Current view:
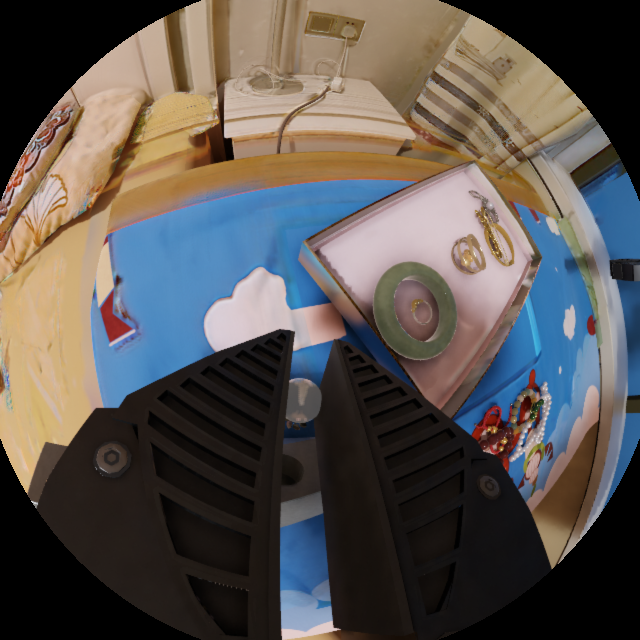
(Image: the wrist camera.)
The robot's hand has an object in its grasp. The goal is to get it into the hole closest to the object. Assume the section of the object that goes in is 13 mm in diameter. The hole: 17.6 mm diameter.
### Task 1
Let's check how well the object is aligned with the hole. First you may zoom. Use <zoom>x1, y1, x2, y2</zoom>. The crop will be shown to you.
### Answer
<zoom>190, 360, 360, 530</zoom>
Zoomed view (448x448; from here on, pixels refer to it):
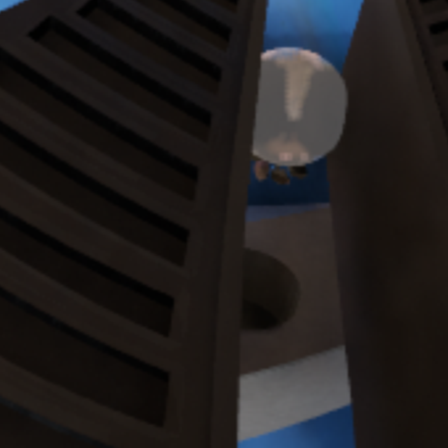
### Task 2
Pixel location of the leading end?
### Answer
(274, 176)
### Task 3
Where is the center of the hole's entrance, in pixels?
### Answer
(244, 286)
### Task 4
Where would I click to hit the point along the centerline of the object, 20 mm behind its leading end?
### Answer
(296, 78)
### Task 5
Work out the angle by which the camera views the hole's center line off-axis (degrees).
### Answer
42 deg
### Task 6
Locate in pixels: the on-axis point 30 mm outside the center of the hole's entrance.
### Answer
(280, 132)
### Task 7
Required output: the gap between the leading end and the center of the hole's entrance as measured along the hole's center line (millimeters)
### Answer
23 mm
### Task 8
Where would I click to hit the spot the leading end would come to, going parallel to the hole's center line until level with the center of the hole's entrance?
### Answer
(247, 288)
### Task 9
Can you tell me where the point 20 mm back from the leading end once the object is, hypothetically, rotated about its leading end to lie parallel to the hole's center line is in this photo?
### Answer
(306, 44)
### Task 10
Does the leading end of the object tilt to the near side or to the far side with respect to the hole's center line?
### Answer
Far side
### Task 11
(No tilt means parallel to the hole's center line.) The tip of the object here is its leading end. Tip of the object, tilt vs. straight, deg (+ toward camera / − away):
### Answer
-20°
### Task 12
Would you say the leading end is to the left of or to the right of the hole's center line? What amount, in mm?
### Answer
0 mm
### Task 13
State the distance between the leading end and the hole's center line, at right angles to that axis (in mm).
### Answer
1 mm
